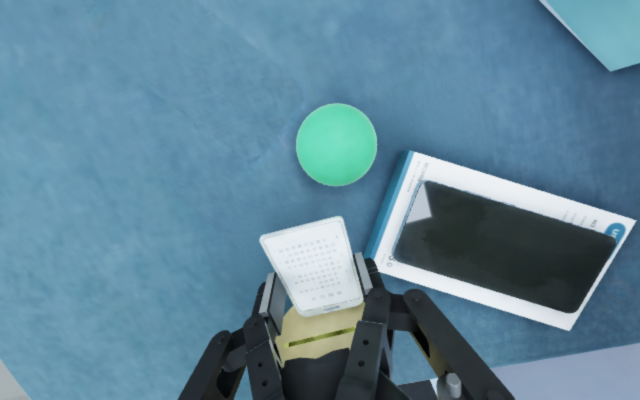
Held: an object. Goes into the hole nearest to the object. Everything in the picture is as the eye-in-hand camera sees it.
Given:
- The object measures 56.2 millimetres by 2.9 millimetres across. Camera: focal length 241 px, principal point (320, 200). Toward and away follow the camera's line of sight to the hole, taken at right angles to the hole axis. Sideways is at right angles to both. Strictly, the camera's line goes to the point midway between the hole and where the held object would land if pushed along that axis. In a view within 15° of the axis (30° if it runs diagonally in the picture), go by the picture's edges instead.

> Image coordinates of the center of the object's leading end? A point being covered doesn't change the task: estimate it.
(332, 310)
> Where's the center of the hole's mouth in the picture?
(322, 336)
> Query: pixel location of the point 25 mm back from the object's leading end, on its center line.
(325, 292)
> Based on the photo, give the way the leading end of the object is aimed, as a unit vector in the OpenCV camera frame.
[0.25, 0.81, 0.54]
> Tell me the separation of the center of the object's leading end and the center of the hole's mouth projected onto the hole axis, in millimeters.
2.3
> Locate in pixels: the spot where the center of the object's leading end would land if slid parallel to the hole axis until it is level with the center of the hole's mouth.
(333, 311)
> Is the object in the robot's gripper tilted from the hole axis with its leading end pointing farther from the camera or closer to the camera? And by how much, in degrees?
3 deg farther
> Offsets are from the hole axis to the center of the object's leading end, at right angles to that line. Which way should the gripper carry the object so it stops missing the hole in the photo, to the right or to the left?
It should carry it to the left.
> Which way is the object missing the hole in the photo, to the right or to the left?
It's missing it to the right.
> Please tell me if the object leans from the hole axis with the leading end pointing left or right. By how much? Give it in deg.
3 deg left
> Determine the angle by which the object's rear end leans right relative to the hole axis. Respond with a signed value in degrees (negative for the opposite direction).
3
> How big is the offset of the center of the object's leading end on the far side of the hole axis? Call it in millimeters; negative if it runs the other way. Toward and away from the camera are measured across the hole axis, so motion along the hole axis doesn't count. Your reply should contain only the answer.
13.1
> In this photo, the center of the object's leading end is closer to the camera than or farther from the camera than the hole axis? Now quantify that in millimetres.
13.1 mm farther
